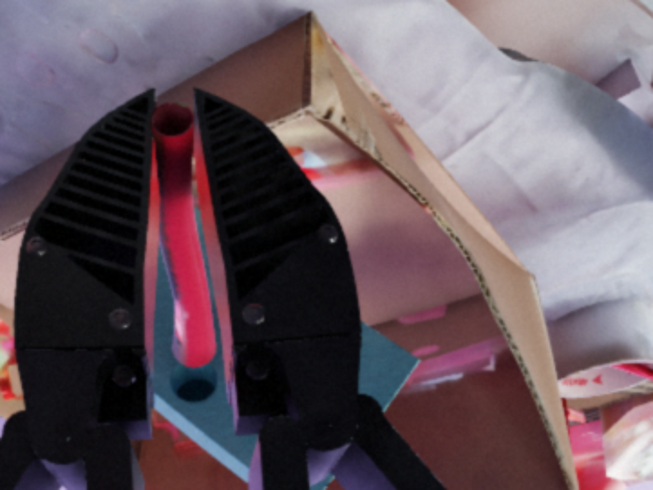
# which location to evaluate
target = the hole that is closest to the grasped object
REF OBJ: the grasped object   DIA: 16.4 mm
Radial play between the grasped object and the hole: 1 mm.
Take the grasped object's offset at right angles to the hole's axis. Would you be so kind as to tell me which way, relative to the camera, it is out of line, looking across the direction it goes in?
Away from the camera
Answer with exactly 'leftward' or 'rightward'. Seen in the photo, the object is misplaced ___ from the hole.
rightward
